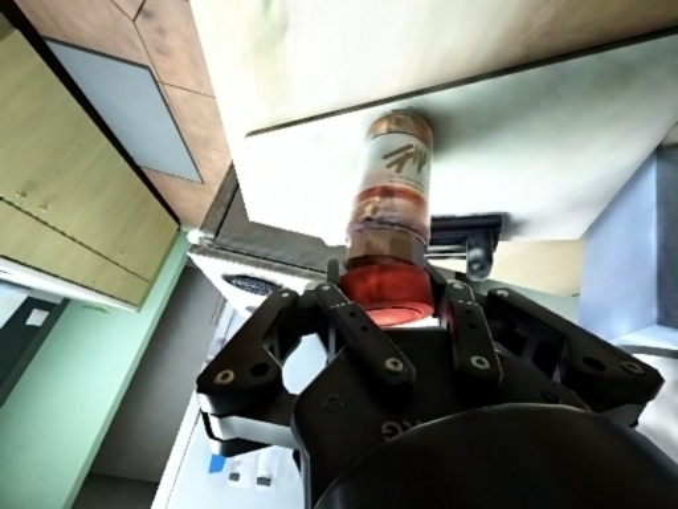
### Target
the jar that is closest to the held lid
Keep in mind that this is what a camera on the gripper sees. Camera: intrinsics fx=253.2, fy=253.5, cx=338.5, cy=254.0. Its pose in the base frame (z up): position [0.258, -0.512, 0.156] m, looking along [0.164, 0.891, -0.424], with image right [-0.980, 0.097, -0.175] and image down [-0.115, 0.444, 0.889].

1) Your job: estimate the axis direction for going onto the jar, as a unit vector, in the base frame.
[0.00, 0.00, -1.00]
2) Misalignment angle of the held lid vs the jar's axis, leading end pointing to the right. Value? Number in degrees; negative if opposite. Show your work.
Leading end at (381, 283)
20 mm back along its center line: (385, 317)
If it were straight, that would be at (377, 317)
The difference has a component of 7.7 px to the right
At about 1.81 px/mm, that's 7.7 / 1.81 = 4.3 mm
Its back end leans asin(4.3 / 20) = 12° that way, so its leading end points to the left
Answer: -12
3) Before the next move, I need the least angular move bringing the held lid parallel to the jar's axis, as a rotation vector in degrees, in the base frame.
[-2, 12, 0]
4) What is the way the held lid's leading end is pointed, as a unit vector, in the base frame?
[0.21, 0.04, -0.98]
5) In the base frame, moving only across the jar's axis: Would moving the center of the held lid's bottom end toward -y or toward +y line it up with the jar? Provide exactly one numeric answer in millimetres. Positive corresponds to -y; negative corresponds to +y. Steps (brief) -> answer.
Move to the right ≈ 0.0 mm, along [-1.00, -0.01, 0.00]
Move away from the viewer ≈ -1.3 mm, along [-0.01, 1.00, 0.00]
y: 0.0 × -0.01 + -1.3 × 1.0 = -1.3 mm
Answer: +1.3
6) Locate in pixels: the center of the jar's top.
(382, 272)
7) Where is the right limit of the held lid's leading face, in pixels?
(428, 280)
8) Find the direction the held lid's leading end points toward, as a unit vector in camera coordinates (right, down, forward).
[-0.03, -0.87, 0.48]
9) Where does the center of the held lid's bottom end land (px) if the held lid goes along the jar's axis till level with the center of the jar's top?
(382, 273)
